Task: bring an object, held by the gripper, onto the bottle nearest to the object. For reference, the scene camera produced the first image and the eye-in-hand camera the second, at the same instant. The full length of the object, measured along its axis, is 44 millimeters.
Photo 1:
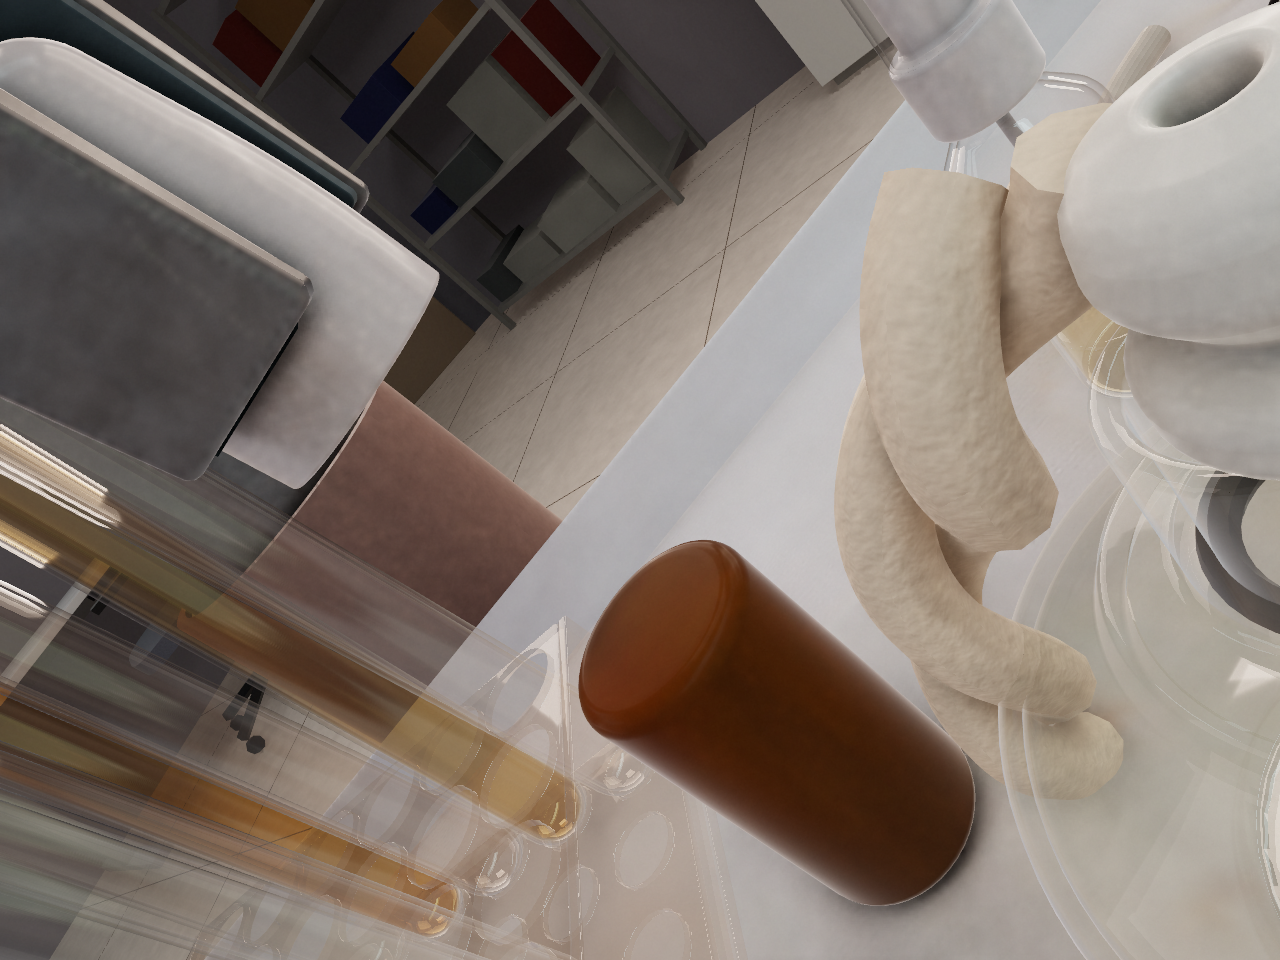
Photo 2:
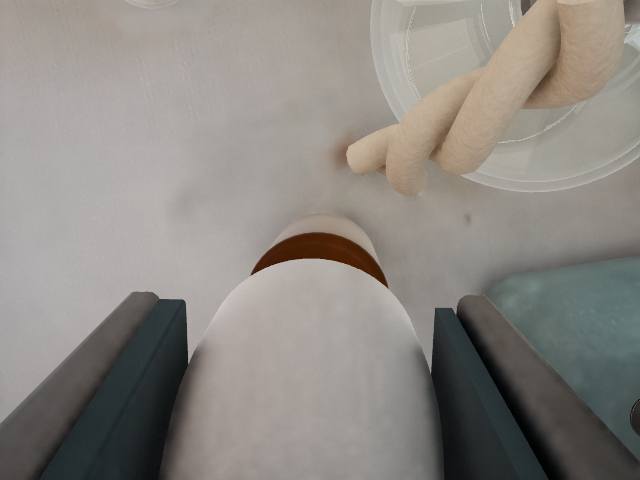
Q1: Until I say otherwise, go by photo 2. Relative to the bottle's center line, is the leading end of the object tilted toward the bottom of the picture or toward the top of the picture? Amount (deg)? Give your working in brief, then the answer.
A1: Leading end at [311, 361]
20 mm back along its center line: [306, 434]
If it were straight, that would be at [307, 415]
The difference has a component of 19.2 px toward the bottom of the picture
At about 8.84 px/mm, that's 19.2 / 8.84 = 2.2 mm
Its tail end leans asin(2.2 / 20) = 6° that way, so its leading end points toward the top of the picture
Final answer: 6 degrees up

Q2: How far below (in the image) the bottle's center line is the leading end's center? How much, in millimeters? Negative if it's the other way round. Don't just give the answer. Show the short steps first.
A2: Leading end at [311, 361], bottle at [318, 308]
Gap along the axis ≈ 50.2 mm
Pushed straight on, it lands at [317, 291]
Its miss has a component of 16.5 px toward the top of the picture
Scale that way ≈ 4.64 px/mm
Offset = 16.5 / 4.64 = 3.6 mm
Final answer: -3.6

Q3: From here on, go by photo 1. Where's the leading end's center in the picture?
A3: [368, 380]

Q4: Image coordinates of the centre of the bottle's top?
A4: [647, 625]

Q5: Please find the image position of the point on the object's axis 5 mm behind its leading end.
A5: [328, 355]

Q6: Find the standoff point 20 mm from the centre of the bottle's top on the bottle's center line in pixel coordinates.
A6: [541, 546]

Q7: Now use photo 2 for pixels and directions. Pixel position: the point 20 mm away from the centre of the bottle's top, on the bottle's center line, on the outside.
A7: [316, 331]

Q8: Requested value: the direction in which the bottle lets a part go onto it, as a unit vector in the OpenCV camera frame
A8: [0.01, -0.12, 0.99]

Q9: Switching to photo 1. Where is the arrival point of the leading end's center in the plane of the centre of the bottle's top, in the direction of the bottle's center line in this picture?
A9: [666, 609]
